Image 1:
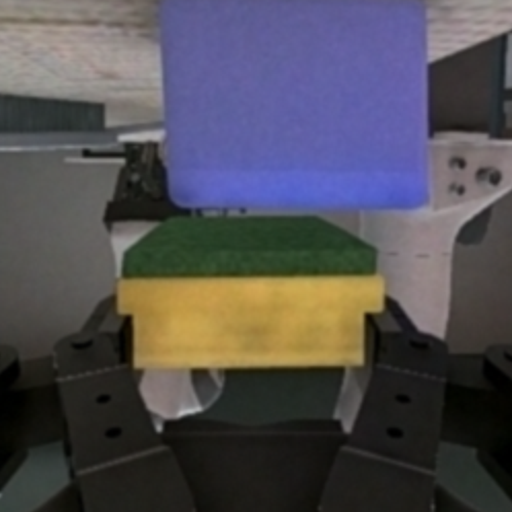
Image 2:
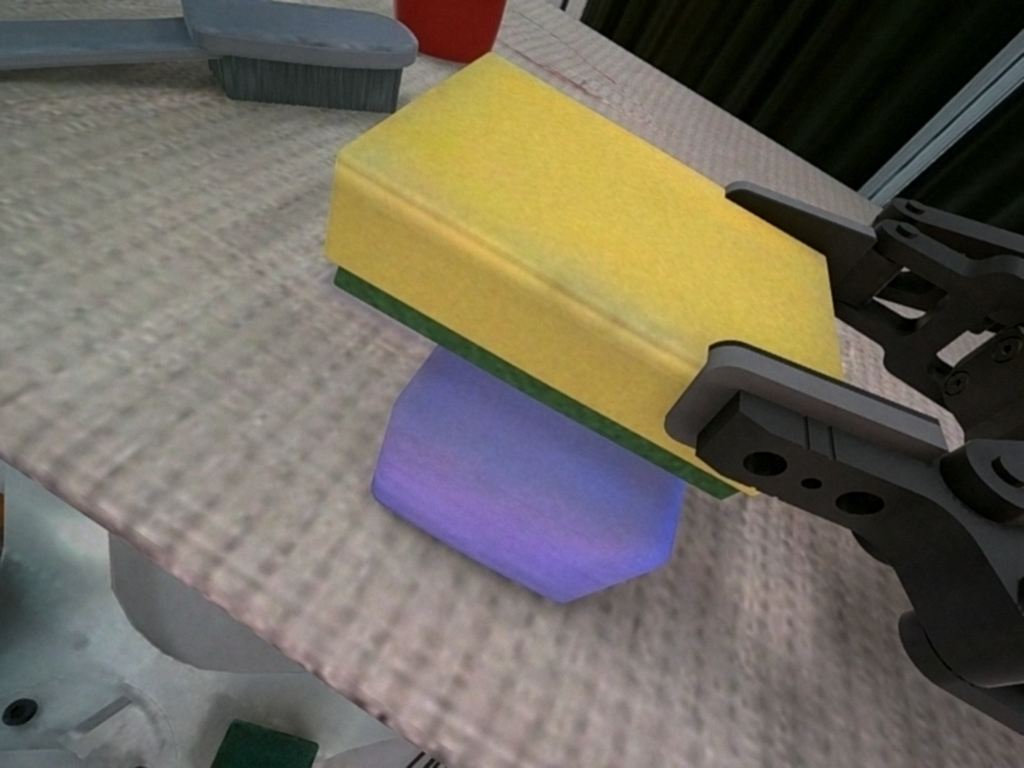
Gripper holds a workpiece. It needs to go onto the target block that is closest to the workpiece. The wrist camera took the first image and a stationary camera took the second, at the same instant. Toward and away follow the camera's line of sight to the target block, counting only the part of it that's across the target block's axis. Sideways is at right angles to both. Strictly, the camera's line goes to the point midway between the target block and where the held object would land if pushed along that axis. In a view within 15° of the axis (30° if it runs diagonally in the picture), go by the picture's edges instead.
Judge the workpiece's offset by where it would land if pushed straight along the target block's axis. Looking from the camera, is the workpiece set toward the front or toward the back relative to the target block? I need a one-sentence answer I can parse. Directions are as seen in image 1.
It is set toward the back.
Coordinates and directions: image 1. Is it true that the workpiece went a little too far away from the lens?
Yes
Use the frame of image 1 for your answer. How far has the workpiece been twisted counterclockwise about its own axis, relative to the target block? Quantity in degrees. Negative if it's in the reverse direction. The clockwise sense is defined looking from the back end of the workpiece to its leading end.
2
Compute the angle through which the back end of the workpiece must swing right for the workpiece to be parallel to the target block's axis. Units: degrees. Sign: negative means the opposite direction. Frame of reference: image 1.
-1
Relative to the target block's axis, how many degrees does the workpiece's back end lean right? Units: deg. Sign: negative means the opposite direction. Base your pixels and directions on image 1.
1
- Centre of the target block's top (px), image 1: [286, 202]
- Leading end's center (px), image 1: [245, 228]
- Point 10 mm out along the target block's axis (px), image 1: [285, 232]
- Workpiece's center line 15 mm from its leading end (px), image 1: [246, 270]
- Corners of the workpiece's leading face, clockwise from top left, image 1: [118, 252], [168, 216], [317, 215], [382, 248]
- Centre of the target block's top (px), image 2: [578, 382]
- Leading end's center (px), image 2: [571, 305]
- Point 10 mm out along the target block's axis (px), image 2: [596, 359]
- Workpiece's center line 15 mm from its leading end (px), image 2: [599, 262]
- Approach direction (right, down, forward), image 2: [-0.34, 0.56, 0.75]
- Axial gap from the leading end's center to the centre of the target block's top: 10.3 mm
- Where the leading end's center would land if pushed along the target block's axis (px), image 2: [554, 331]
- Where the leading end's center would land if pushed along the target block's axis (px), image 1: [246, 199]
